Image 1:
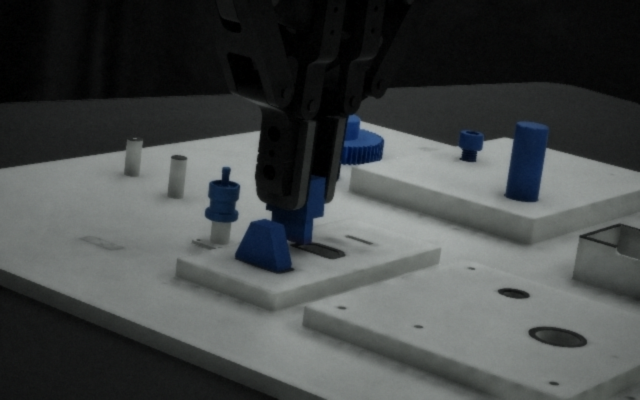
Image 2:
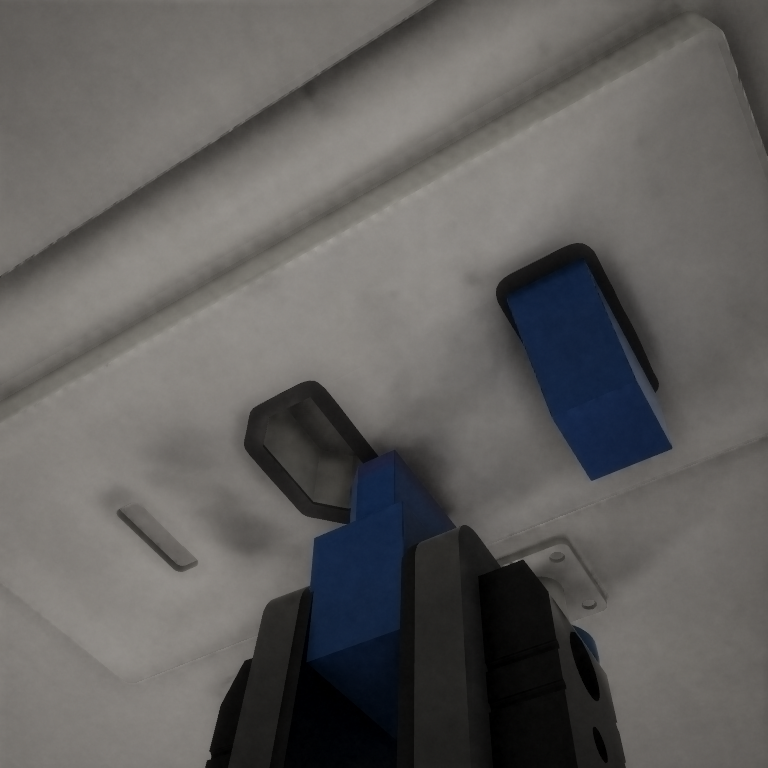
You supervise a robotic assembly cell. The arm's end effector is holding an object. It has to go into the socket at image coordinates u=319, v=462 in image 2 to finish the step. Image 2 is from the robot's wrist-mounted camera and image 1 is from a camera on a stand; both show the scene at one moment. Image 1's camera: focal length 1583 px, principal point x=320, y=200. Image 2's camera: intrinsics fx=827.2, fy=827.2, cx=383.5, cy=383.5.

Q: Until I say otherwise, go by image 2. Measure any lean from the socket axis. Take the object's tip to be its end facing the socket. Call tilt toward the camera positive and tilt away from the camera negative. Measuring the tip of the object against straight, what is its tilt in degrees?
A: +4°
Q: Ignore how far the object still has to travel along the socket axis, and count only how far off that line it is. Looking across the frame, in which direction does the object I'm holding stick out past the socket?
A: To the right.
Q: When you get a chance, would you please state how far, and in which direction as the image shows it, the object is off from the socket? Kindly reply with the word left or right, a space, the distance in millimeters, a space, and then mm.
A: right 11.4 mm
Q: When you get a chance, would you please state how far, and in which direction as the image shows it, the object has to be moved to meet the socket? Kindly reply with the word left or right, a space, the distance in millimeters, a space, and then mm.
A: left 11.4 mm
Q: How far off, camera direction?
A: 3.5 mm too far from the camera.
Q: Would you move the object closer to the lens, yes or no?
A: Yes
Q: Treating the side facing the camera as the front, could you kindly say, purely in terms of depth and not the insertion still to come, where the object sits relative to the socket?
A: Behind it
